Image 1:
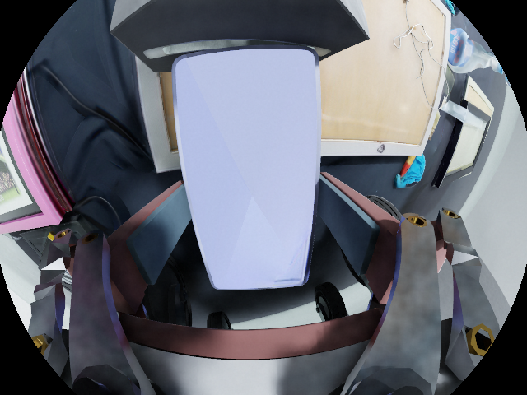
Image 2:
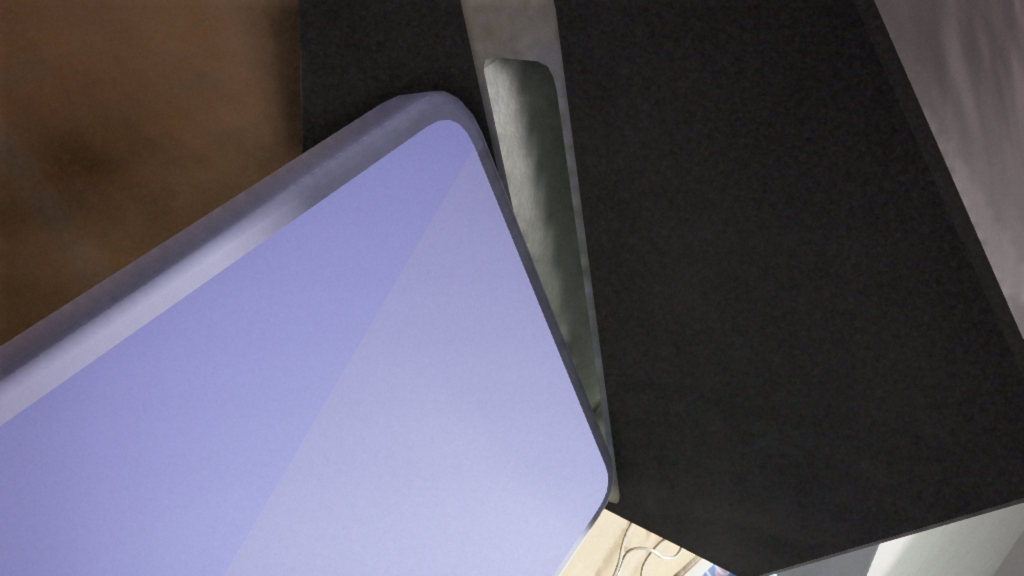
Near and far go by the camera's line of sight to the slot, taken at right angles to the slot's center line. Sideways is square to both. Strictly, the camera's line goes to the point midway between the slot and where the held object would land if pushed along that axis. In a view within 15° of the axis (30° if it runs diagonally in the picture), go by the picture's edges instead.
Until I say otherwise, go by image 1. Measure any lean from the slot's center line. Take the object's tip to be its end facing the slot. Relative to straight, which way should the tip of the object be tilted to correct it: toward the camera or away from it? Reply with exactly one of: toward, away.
away
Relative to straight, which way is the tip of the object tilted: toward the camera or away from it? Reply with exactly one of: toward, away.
toward
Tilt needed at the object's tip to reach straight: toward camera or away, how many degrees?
Away, 2°
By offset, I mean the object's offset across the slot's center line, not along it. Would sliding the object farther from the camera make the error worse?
Yes
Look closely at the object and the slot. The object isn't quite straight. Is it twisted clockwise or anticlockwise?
anticlockwise
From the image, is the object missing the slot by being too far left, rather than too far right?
No
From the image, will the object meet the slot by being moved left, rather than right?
Yes
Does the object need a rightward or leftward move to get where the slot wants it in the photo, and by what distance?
Leftward, 0.7 mm
